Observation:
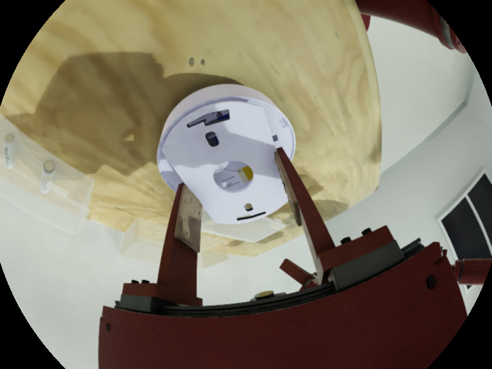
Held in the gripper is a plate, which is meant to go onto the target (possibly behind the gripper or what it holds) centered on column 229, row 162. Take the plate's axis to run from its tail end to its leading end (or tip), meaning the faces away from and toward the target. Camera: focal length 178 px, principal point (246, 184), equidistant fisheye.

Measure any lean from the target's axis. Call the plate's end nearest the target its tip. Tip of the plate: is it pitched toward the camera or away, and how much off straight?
Away, 11°
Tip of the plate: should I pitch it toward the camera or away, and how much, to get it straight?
Toward, 11°
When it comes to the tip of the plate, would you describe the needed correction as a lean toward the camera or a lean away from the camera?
Toward
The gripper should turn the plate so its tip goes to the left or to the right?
So the tip goes to the left.
